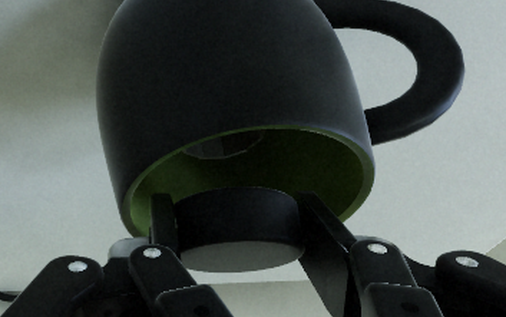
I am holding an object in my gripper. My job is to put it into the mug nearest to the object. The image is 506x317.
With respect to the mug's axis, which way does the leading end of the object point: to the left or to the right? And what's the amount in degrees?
6 deg right

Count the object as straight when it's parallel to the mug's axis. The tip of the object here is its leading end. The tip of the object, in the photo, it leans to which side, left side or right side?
right

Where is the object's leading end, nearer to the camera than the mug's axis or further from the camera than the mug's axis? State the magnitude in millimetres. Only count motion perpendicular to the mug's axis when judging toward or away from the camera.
8 mm nearer

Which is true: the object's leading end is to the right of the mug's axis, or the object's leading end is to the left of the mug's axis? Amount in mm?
5 mm left

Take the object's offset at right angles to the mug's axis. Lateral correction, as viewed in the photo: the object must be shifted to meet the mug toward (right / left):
Right

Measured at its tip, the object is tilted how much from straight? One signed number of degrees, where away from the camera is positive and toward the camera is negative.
-10°

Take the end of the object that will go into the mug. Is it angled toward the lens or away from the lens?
Toward the lens
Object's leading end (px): (230, 208)
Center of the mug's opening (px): (244, 205)
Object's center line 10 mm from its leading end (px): (233, 237)
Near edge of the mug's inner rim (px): (229, 135)
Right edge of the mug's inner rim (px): (366, 181)
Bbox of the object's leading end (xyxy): [168, 184, 296, 228]
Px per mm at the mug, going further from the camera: 1.4
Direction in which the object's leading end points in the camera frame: [0.00, -0.88, 0.47]
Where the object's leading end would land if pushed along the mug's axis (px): (228, 196)
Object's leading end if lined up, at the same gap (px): (247, 217)
